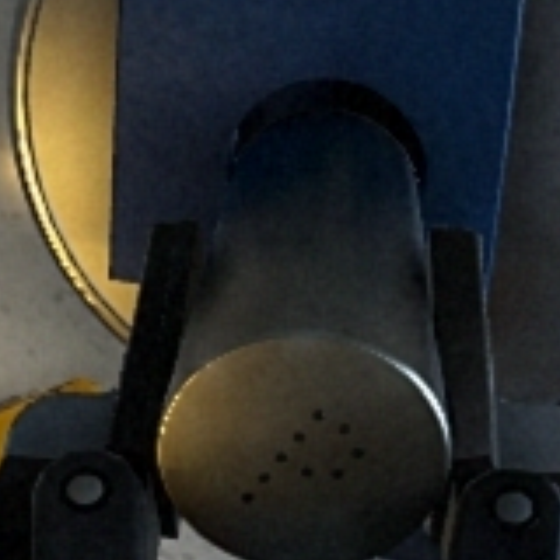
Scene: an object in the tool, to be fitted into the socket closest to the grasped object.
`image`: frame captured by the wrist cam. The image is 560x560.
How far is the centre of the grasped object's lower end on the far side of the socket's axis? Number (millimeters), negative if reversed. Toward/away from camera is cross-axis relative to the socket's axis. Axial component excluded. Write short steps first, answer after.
Leading end at (323, 198), socket at (325, 175)
Gap along the axis ≈ 4.5 mm
Pushed straight in, it lands at (325, 189)
Its miss has a component of 13.6 px away from the camera
Scale that way ≈ 5.45 px/mm
Offset = 13.6 / 5.45 = 2.5 mm
So: 2.5
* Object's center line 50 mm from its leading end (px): (312, 332)
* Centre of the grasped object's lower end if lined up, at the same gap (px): (323, 184)
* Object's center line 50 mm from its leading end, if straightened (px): (290, 327)
